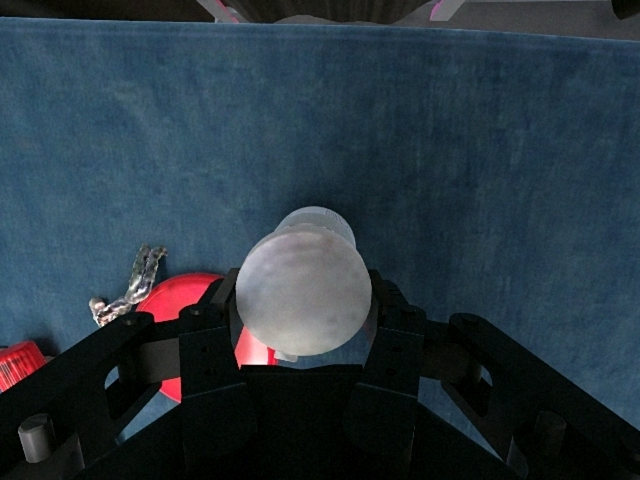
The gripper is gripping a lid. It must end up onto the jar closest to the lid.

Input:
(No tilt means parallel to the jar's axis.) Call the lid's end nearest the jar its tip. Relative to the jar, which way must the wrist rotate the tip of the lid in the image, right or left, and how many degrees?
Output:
Right, 6 degrees
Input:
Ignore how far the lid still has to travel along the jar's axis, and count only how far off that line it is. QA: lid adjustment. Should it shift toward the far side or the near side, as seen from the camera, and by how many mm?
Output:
Far side, 4.1 mm
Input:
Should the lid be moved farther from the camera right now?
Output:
Yes
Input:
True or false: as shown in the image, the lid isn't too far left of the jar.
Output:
True
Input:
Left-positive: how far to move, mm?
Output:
0.8 mm
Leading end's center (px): (304, 286)
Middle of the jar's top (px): (306, 271)
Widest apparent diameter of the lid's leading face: 128 px
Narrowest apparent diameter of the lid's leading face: 117 px
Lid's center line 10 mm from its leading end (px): (304, 297)
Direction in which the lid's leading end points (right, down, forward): [-0.03, -0.29, 0.96]
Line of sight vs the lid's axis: 25°
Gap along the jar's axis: 0.0253 m
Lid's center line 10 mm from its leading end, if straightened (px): (301, 297)
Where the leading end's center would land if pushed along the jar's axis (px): (310, 264)
